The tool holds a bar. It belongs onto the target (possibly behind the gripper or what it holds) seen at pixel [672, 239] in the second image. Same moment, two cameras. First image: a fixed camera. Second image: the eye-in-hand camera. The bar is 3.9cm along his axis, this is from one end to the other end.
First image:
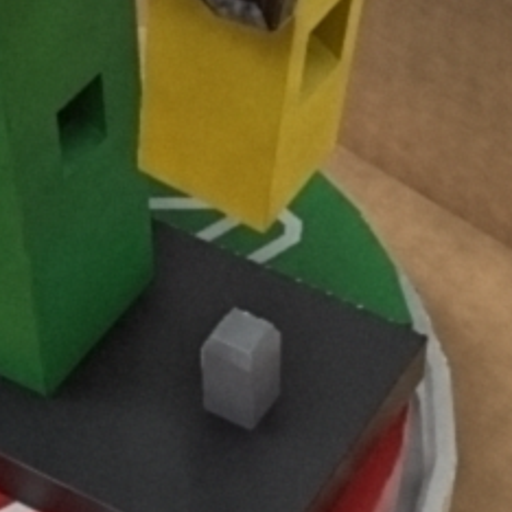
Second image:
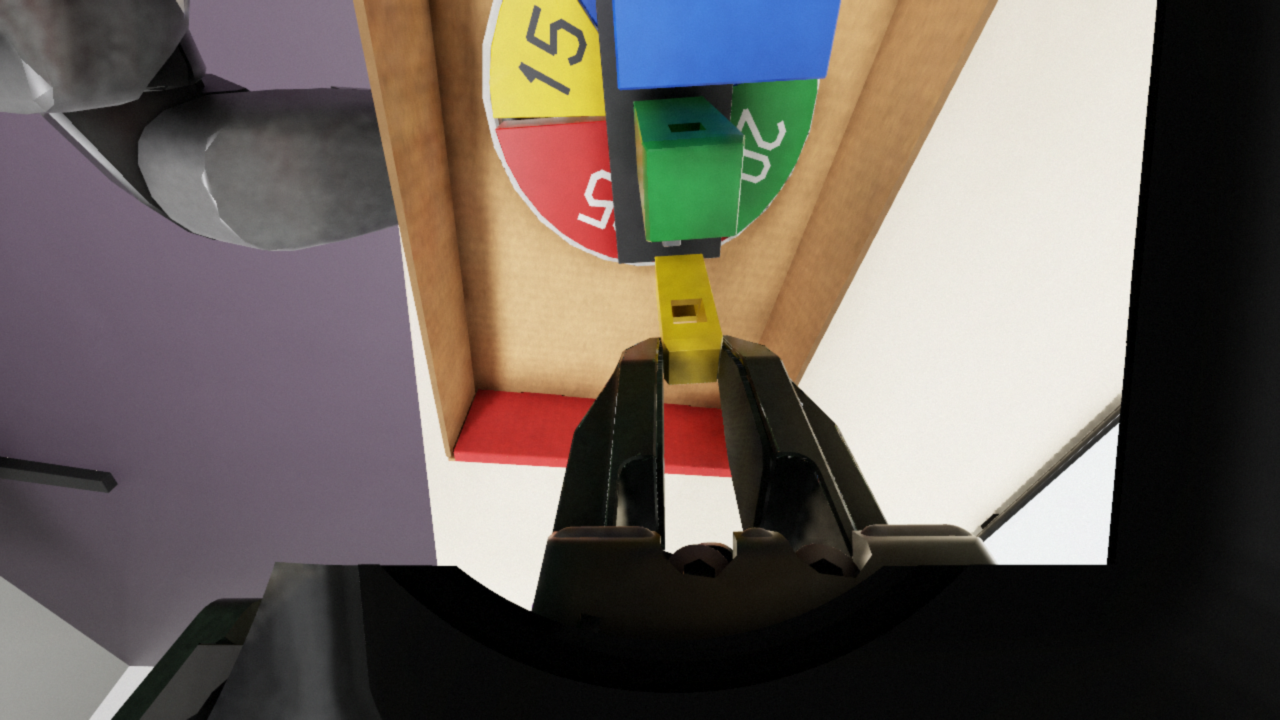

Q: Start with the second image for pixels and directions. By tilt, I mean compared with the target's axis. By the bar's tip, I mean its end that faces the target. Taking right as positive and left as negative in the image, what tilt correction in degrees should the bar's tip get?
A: -2°

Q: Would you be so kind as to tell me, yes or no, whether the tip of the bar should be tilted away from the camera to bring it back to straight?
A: Yes

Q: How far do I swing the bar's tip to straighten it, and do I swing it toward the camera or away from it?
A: 6°, away from the camera

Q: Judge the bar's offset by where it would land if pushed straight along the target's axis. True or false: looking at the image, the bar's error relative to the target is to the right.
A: False
